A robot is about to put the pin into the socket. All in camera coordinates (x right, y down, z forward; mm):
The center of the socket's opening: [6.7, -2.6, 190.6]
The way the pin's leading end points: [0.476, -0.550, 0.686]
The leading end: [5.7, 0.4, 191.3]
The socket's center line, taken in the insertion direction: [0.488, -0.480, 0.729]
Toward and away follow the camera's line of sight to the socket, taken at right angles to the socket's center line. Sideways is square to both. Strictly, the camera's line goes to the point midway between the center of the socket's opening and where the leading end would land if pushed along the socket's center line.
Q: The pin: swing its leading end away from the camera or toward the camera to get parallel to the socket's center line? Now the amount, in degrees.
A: 3.5 deg away
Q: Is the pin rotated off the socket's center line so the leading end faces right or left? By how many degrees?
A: 3.2 deg left
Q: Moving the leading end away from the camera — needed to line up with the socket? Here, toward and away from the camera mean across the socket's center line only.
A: No
